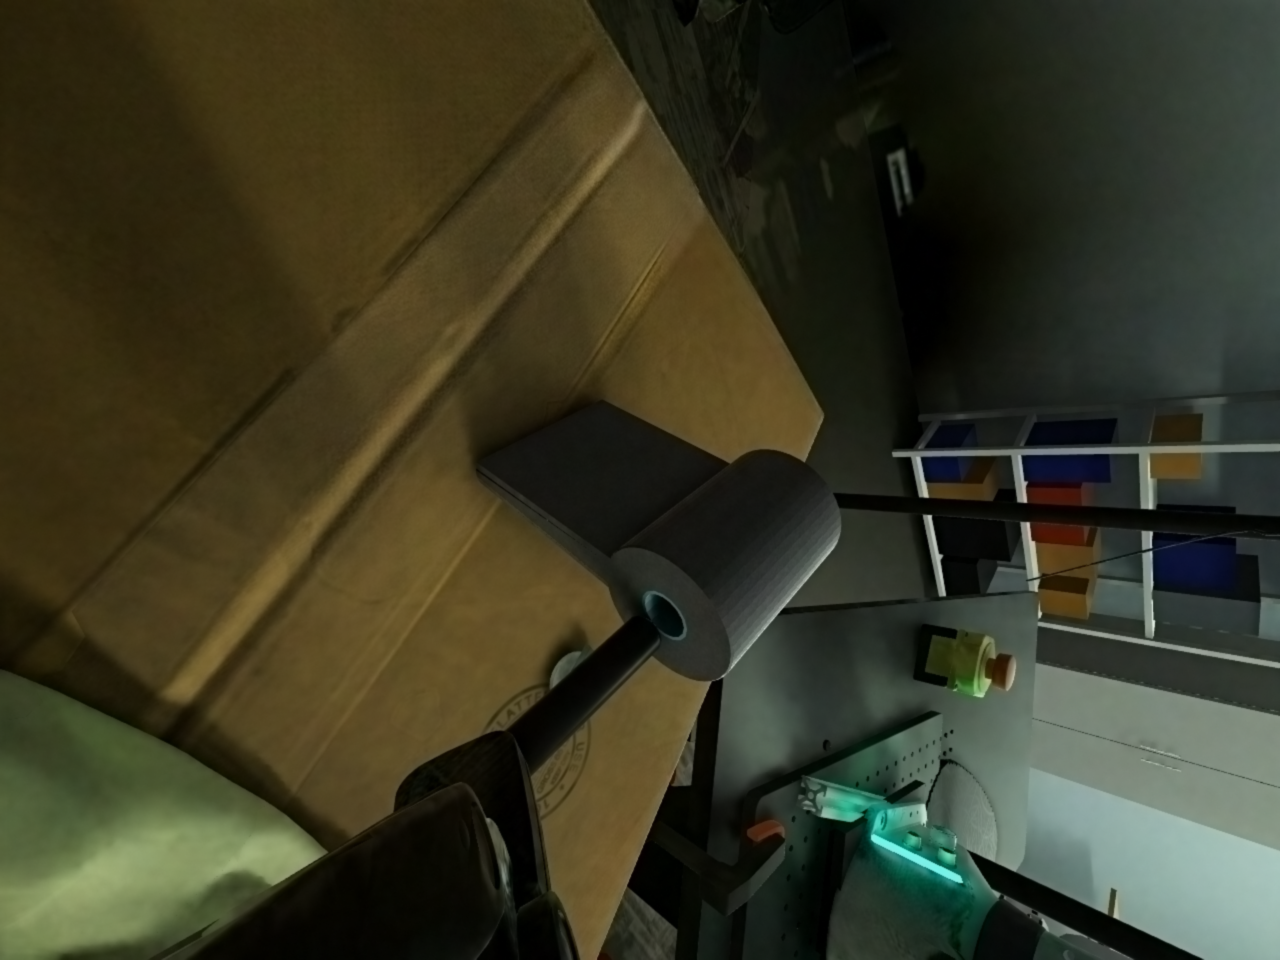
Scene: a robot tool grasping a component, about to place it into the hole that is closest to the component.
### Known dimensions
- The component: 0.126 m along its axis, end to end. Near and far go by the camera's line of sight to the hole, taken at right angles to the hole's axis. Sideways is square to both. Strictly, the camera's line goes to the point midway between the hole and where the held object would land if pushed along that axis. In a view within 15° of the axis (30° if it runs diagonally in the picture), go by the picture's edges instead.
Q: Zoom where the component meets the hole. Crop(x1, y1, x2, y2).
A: crop(560, 550, 750, 740)
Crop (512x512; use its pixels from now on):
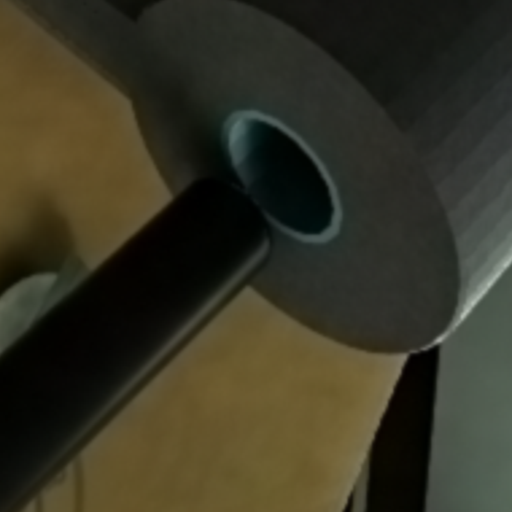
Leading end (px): (238, 214)
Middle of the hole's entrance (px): (279, 177)
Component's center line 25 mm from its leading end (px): (52, 392)
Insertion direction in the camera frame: [0.66, -0.44, 0.61]
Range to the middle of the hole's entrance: 13.7 cm
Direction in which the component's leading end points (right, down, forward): [0.64, -0.42, 0.64]
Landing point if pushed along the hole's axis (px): (246, 208)
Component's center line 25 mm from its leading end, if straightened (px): (48, 394)
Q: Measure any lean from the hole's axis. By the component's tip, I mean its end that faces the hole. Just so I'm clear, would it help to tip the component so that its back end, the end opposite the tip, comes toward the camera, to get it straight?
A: No
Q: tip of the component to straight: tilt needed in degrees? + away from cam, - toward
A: -3°
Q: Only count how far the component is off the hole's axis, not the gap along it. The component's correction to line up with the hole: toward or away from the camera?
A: Toward
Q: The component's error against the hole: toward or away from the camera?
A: Away
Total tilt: 3 degrees
